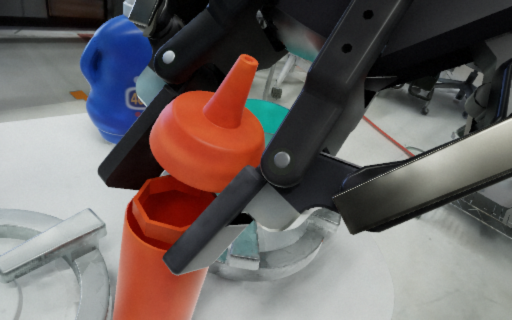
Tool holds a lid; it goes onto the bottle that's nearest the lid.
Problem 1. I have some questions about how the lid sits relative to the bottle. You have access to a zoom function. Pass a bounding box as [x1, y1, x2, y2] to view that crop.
[40, 0, 350, 310]
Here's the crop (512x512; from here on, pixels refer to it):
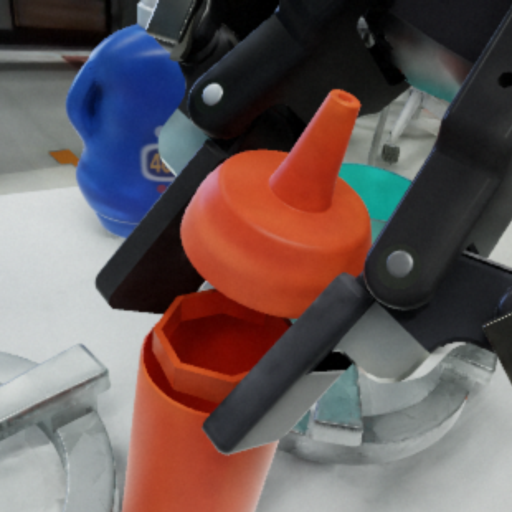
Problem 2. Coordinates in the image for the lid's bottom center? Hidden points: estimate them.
(276,248)
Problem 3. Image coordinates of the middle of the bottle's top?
(228,328)
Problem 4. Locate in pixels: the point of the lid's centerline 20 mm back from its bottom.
(310,160)
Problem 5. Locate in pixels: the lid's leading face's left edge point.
(181,222)
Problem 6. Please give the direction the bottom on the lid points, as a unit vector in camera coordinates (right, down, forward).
[-0.37, 0.71, 0.60]
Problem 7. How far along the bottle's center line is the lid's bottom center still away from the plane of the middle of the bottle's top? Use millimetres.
22.4 mm
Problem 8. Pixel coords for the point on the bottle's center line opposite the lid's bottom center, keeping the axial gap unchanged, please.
(239,240)
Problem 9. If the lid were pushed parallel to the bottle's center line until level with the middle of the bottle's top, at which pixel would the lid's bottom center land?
(261,335)
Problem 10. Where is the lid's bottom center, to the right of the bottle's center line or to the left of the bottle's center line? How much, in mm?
7.0 mm right
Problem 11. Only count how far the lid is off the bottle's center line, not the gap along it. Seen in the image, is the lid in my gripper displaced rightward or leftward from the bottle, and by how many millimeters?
Rightward, 7.0 mm
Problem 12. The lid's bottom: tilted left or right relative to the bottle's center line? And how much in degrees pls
8 deg left
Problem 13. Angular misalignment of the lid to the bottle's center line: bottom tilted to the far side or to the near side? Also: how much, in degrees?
7 deg to the far side
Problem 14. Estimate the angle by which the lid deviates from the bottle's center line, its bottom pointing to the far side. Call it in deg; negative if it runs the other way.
7
